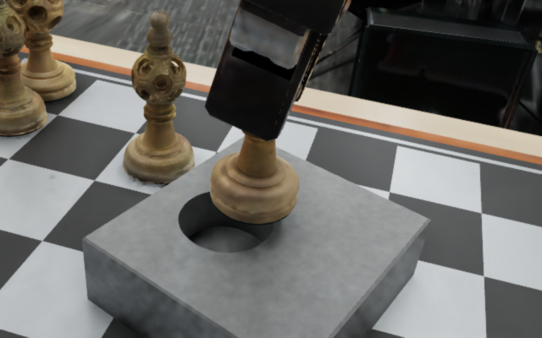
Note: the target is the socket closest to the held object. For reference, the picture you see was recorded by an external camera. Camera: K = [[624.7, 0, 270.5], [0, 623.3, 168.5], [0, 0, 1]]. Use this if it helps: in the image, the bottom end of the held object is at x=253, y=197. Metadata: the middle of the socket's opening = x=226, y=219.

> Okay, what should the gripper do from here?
Move the held object 8.1 mm left and 2.4 mm towards the camera. Then guide it straight in.
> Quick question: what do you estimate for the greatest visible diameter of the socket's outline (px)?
95 px
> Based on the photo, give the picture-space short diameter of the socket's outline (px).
62 px
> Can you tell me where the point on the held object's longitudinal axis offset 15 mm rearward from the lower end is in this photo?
x=257, y=159
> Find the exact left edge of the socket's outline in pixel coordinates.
x=177, y=215
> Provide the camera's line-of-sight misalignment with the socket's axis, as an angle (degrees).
50.1°
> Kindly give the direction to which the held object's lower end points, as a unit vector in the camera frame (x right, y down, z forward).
[-0.11, 0.82, 0.56]
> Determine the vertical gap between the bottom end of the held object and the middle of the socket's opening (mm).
8.1 mm
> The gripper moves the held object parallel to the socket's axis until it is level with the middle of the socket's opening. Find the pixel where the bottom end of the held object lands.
x=251, y=216
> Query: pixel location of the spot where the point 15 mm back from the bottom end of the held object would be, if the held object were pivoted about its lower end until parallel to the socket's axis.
x=257, y=159
